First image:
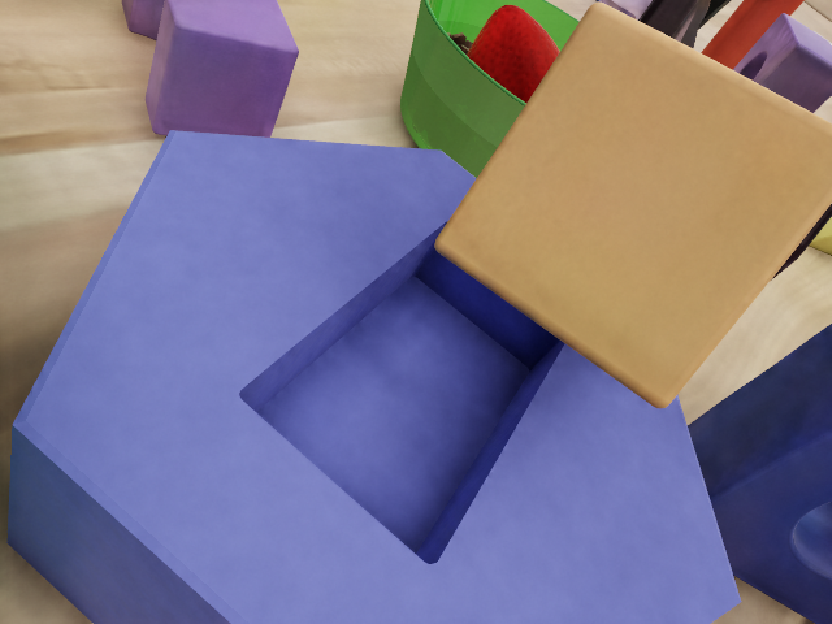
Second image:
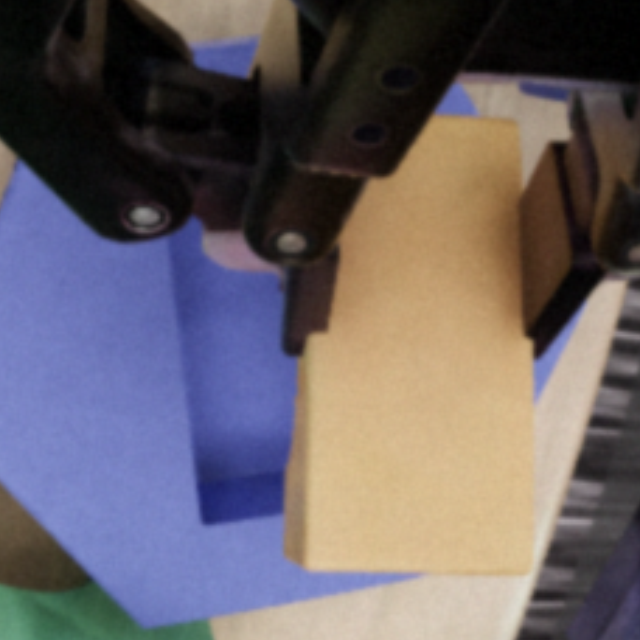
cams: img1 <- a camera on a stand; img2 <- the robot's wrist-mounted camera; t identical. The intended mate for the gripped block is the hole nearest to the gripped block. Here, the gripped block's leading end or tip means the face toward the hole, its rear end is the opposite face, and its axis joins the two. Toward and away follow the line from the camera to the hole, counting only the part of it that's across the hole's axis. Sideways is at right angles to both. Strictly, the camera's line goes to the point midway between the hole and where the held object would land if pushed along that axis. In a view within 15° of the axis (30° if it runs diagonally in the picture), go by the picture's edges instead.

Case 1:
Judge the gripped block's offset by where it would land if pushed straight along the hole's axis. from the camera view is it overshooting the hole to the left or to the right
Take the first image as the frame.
to the right
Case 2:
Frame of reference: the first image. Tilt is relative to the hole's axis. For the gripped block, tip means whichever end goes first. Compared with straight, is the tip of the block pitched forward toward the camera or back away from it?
The tip is pitched forward toward the camera.
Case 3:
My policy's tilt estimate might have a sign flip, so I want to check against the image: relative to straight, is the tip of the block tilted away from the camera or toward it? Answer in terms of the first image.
The tip is tilted toward the camera.
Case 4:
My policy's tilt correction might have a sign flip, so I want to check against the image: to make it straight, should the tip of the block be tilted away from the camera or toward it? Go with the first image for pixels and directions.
The tip should be tilted away from the camera.
